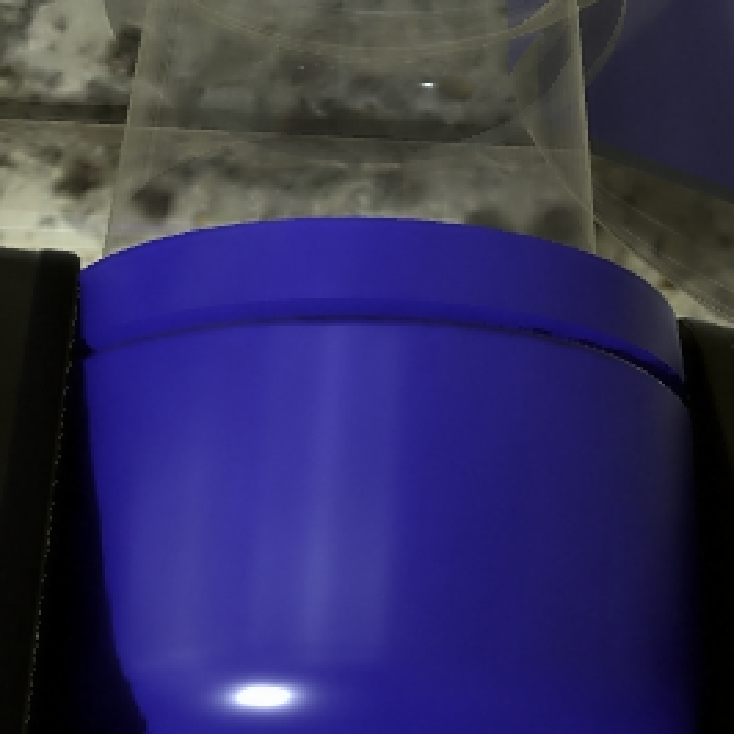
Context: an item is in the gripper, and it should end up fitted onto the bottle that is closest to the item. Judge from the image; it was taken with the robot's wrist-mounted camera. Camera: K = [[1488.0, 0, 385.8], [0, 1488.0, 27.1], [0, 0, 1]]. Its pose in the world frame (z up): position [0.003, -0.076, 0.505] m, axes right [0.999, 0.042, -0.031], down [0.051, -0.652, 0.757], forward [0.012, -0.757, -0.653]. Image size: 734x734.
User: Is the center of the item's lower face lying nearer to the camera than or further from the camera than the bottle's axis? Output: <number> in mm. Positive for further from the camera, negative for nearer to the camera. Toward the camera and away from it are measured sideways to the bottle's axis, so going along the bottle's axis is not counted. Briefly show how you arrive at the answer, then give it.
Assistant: Leading end at (362, 341), bottle at (350, 279)
Gap along the axis ≈ 4.8 mm
Pushed straight on, it lands at (366, 258)
Its miss has a component of 22.0 px nearer to the camera
Scale that way ≈ 10.22 px/mm
Offset = 22.0 / 10.22 = 2.2 mm
Answer: -2.2

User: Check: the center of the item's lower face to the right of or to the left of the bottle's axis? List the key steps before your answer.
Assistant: Leading end at (362, 341), bottle at (350, 279)
Gap along the axis ≈ 4.8 mm
Pushed straight on, it lands at (366, 258)
Its miss has a component of 14.9 px to the right
Scale that way ≈ 19.28 px/mm
Offset = 14.9 / 19.28 = 0.8 mm
Answer: Right

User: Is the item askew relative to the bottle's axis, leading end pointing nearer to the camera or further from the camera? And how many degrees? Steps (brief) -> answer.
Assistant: Leading end at (362, 341)
10 mm back along its center line: (358, 552)
If it were straight, that would be at (353, 540)
The difference has a component of 15.0 px further from the camera
At about 8.57 px/mm, that's 15.0 / 8.57 = 1.8 mm
Its rear end leans asin(1.8 / 10) = 10° that way, so its leading end points nearer to the camera
Answer: 10 degrees nearer

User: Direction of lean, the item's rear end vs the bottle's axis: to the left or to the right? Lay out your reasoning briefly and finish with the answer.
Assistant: Leading end at (362, 341)
10 mm back along its center line: (358, 552)
If it were straight, that would be at (353, 540)
The difference has a component of 5.9 px to the right
At about 22.07 px/mm, that's 5.9 / 22.07 = 0.3 mm
Its rear end leans asin(0.3 / 10) = 2° that way, so its leading end points to the left
Answer: Right

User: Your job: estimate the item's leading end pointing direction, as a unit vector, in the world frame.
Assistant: [-0.03, 0.17, -0.98]

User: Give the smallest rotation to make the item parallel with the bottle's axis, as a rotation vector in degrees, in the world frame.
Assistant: [-10, -2, 0]

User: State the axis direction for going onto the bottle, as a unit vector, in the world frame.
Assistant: [0.00, 0.00, -1.00]

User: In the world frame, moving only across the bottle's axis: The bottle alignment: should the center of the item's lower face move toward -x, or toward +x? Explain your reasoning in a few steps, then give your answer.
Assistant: Move to the right ≈ -0.8 mm, along [1.00, 0.00, 0.00]
Move further from the camera ≈ 2.2 mm, along [0.00, -1.00, 0.00]
x: -0.8 × 1.0 + 2.2 × 0.0 = -0.8 mm
Answer: -x
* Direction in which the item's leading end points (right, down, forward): [0.01, -0.86, 0.51]
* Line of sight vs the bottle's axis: 59 degrees
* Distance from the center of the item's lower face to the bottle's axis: 2.3 mm
